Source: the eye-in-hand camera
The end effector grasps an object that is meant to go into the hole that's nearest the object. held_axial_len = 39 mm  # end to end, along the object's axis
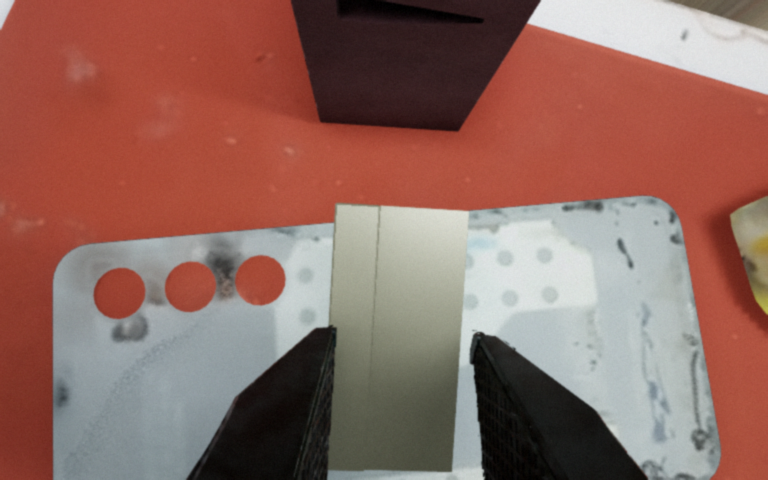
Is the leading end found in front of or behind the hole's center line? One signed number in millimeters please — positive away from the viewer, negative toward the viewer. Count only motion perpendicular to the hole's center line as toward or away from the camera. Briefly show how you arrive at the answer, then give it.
Leading end at [402, 206], hole at [410, 15]
Gap along the axis ≈ 31.1 mm
Pushed straight in, it lands at [410, 8]
Its miss has a component of 6.9 px toward the viewer
Scale that way ≈ 4.33 px/mm
Offset = 6.9 / 4.33 = 1.6 mm
=> -1.6
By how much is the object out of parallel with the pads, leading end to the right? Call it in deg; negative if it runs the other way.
1
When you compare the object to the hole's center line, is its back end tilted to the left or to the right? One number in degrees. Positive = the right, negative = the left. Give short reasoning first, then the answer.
Leading end at [402, 206]
30 mm back along its center line: [390, 410]
If it were straight, that would be at [393, 422]
The difference has a component of 4.2 px to the left
At about 7.05 px/mm, that's 4.2 / 7.05 = 0.6 mm
Its back end leans asin(0.6 / 30) = 1° that way, so its leading end points to the right
=> -1
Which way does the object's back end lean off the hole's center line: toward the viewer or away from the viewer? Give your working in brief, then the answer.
If it were straight, the object would be seen about 79° from end-on
It's seen about 87° from end-on
Its back end leans 87 - 79 = 8° away from the viewer, so its leading end points toward the viewer
=> Away
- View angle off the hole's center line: 54°
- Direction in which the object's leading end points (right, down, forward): [0.06, -1.00, -0.03]
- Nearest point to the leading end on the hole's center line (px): [402, 208]
